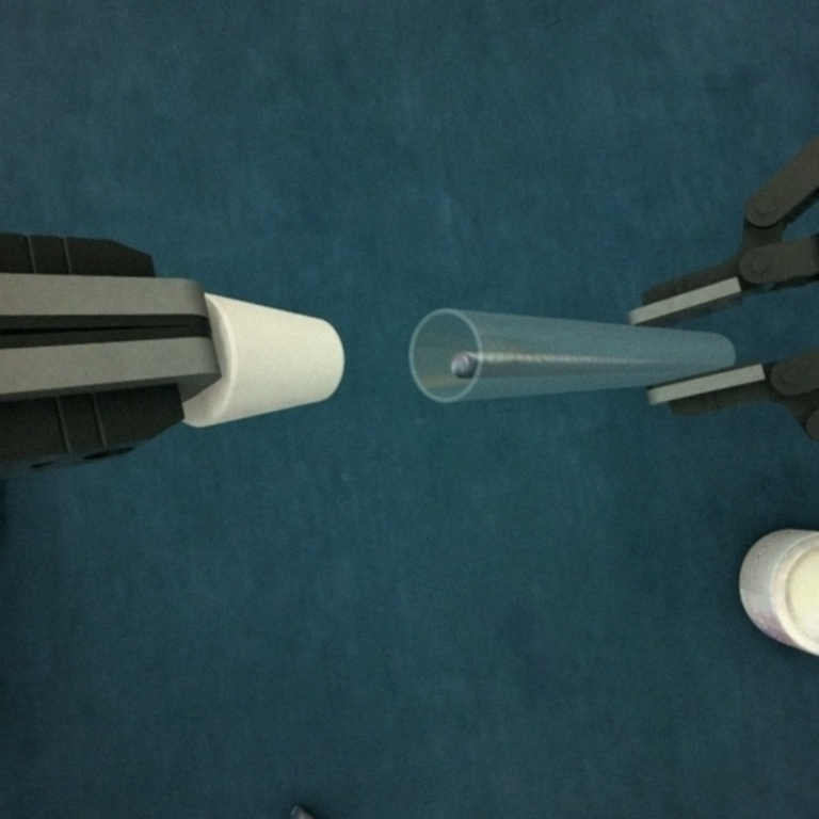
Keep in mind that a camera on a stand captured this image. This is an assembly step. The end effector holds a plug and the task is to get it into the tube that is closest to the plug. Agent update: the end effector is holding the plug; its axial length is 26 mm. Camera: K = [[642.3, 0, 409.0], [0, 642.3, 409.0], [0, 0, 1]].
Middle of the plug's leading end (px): [317, 360]
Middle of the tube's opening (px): [443, 355]
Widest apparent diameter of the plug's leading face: 83 px
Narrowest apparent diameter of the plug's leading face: 56 px
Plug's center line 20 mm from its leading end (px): [224, 359]
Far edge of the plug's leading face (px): [290, 360]
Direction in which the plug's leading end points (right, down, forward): [0.64, -0.06, 0.77]
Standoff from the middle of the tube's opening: 0.035 m
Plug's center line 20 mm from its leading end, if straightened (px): [223, 361]
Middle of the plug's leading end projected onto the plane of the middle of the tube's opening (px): [436, 359]
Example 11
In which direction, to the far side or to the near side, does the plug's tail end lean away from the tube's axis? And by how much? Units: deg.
Near side, 1 degree
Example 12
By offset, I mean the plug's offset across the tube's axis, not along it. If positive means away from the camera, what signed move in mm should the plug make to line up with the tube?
-2 mm
